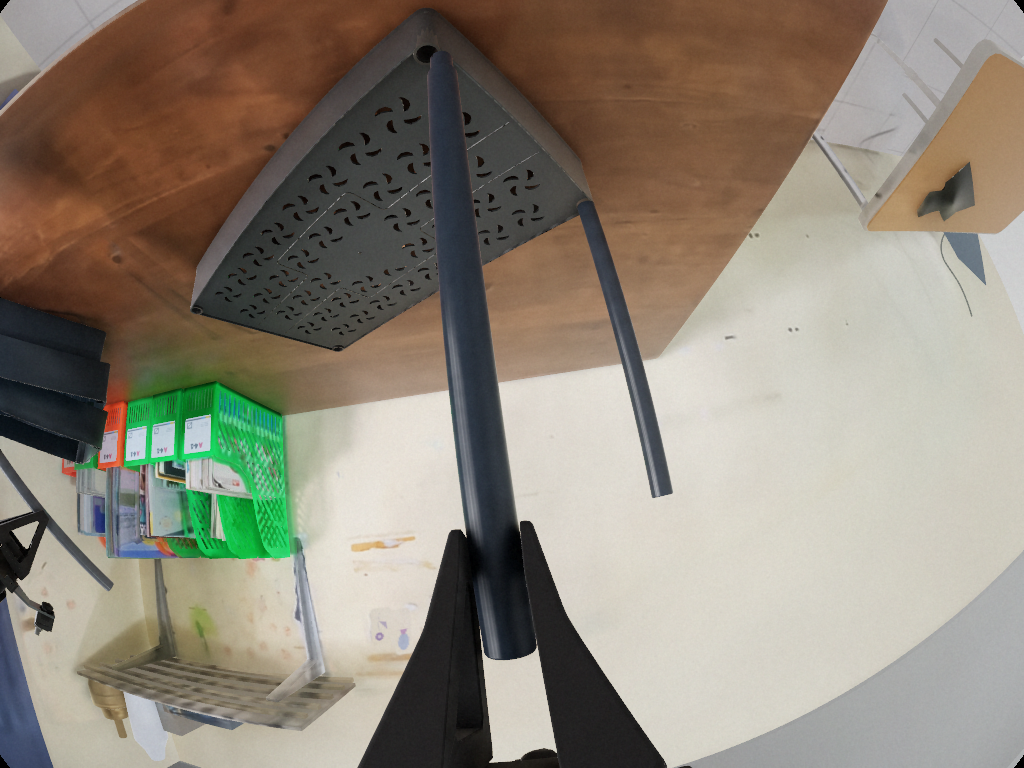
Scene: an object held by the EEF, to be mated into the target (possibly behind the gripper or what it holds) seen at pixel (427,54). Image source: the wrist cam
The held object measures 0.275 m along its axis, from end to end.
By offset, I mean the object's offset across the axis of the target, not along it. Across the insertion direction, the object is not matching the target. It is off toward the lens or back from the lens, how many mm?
Toward the lens, 5 mm.
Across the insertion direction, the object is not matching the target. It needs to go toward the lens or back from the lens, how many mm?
Back from the lens, 5 mm.
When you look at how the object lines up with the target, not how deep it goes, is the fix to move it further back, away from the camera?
Yes
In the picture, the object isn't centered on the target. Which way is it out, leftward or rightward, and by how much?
Rightward, 8 mm
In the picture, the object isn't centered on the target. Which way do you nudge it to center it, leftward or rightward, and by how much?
Leftward, 8 mm
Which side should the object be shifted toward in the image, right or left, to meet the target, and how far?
Left, 8 mm
